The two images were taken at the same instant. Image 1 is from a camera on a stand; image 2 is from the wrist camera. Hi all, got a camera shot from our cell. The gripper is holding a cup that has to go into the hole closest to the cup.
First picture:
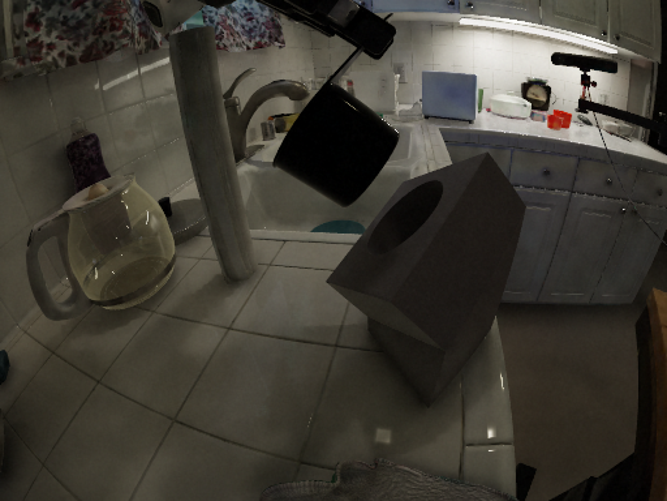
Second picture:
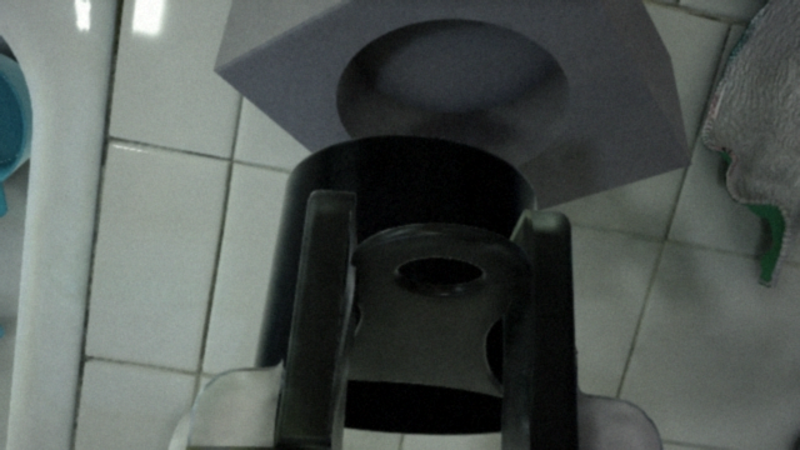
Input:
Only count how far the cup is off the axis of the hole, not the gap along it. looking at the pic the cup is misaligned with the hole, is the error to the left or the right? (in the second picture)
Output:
to the left
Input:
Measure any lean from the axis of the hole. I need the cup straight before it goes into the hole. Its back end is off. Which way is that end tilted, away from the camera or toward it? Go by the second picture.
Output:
Away from the camera.
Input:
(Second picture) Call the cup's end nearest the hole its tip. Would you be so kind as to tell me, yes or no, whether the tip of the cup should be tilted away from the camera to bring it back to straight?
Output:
Yes
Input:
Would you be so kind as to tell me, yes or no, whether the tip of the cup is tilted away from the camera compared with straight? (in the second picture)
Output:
No
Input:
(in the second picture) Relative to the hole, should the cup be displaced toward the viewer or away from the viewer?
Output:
Away from the viewer
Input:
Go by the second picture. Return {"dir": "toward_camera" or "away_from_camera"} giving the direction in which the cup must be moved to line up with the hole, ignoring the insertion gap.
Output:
{"dir": "away_from_camera"}
